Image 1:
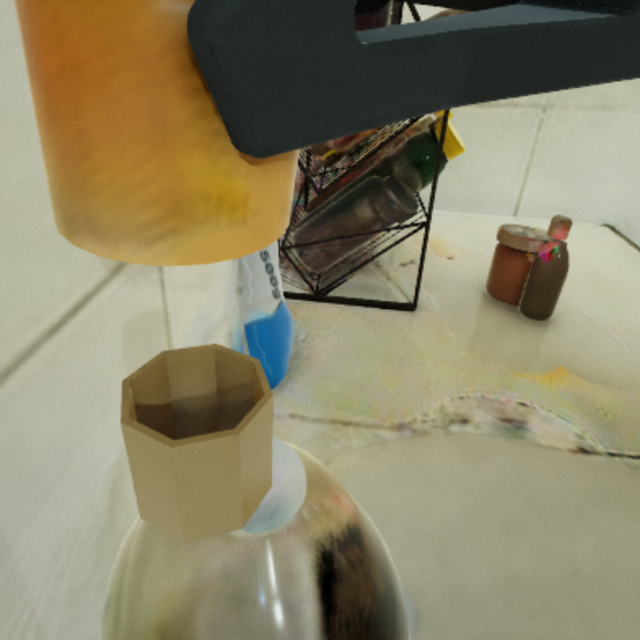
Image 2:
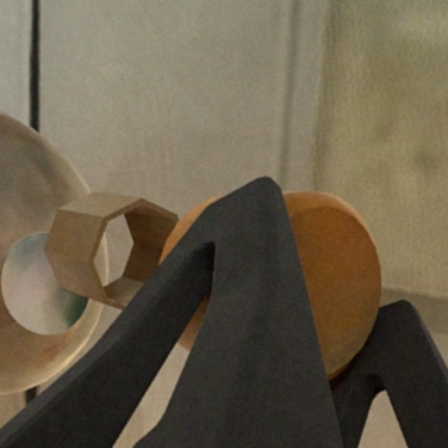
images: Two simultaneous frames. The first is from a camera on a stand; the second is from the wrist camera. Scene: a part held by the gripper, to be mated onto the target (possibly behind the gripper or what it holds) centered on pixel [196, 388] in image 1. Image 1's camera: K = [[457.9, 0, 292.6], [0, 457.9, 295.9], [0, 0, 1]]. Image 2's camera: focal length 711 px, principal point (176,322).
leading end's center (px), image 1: (178,210)
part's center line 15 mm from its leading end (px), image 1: (173,102)
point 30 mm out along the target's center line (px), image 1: (183,237)
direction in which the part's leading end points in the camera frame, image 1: [-0.09, 0.84, 0.54]
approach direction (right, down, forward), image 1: [-0.03, 0.87, 0.49]
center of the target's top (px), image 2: (141,258)
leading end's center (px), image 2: (229,280)
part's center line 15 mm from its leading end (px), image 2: (275,289)
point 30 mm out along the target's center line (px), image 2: (215,277)
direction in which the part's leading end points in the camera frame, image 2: [-0.49, -0.16, 0.85]
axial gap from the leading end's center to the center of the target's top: 3.44 cm
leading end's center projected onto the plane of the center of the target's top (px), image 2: (142,257)
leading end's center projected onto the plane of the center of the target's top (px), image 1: (194,388)

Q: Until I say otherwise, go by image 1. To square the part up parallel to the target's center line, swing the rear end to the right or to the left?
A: left

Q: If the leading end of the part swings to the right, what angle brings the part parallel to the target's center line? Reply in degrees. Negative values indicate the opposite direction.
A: +2.6

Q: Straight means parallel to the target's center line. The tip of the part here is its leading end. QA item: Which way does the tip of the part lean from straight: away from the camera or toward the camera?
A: The tip leans 4.0° away from the camera.

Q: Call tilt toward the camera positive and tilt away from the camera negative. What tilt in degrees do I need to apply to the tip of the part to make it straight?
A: +4.0°

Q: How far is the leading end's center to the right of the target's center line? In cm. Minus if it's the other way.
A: -0.03
